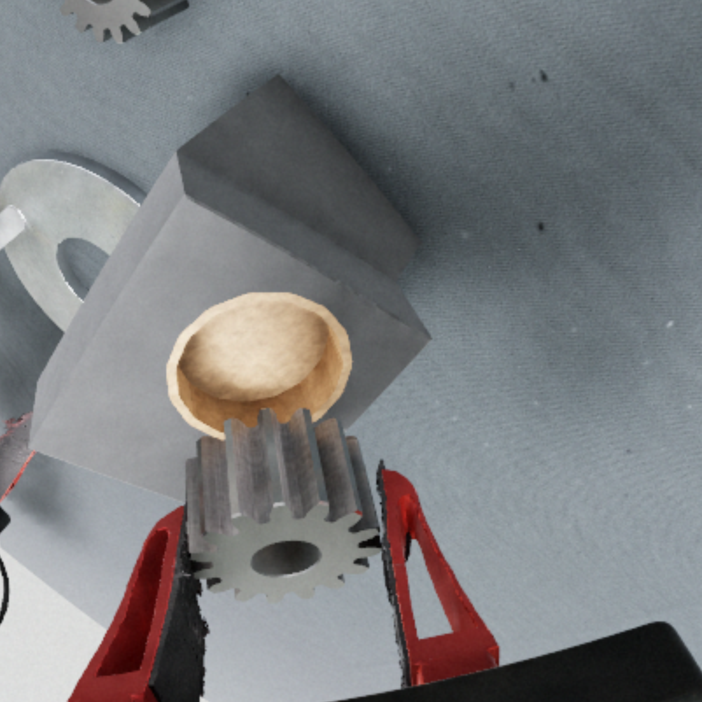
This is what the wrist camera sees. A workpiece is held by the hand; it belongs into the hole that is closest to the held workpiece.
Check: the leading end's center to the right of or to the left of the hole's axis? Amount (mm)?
2.8 mm left
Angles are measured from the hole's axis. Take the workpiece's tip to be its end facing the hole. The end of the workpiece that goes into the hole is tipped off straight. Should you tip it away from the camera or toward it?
away
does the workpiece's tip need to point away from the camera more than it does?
yes
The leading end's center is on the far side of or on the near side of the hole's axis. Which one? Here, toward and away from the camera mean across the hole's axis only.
far side
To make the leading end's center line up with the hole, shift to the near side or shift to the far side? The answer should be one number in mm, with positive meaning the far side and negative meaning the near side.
-7.3
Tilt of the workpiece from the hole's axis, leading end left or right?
right
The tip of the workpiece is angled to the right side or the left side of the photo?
It is angled to the right side.
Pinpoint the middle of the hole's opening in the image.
(260, 373)
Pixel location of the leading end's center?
(273, 467)
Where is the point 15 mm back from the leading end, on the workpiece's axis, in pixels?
(280, 519)
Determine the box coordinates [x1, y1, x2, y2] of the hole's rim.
[175, 301, 342, 436]
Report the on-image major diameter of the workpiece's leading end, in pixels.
176
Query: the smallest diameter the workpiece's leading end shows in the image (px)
109
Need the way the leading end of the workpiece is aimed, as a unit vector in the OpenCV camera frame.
[-0.05, -0.74, 0.67]
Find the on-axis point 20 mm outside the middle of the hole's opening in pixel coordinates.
(274, 424)
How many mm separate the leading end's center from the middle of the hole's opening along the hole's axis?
26.6 mm
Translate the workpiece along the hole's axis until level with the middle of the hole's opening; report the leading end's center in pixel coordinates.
(256, 396)
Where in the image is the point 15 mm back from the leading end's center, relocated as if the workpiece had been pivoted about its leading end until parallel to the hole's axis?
(285, 514)
